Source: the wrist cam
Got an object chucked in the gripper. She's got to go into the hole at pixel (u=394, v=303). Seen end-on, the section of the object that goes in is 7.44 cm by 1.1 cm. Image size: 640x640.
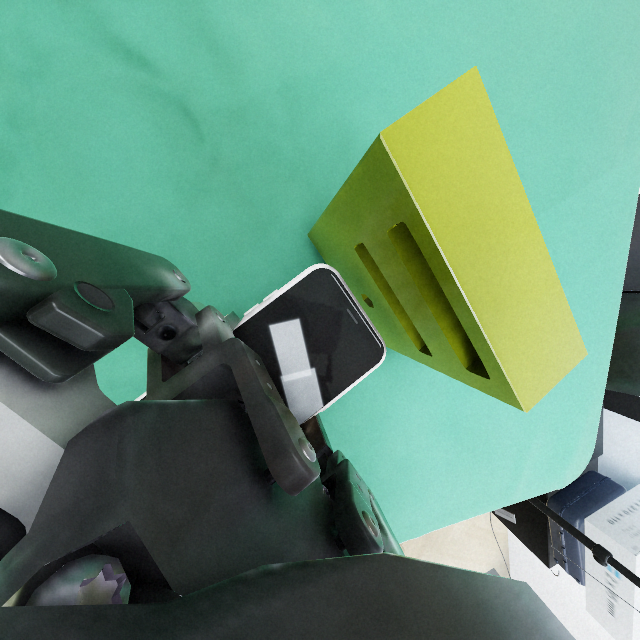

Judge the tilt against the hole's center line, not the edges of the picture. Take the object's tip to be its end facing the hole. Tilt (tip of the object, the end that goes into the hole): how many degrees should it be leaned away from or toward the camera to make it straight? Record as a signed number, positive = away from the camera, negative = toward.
3°

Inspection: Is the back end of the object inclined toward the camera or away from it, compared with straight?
The back end is inclined 3° away from the camera.

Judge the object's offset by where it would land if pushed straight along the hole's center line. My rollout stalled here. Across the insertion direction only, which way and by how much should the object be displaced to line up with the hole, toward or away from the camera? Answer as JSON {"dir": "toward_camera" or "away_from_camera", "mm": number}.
{"dir": "toward_camera", "mm": 10.8}

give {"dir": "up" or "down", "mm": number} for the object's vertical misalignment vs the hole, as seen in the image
{"dir": "up", "mm": 10.7}
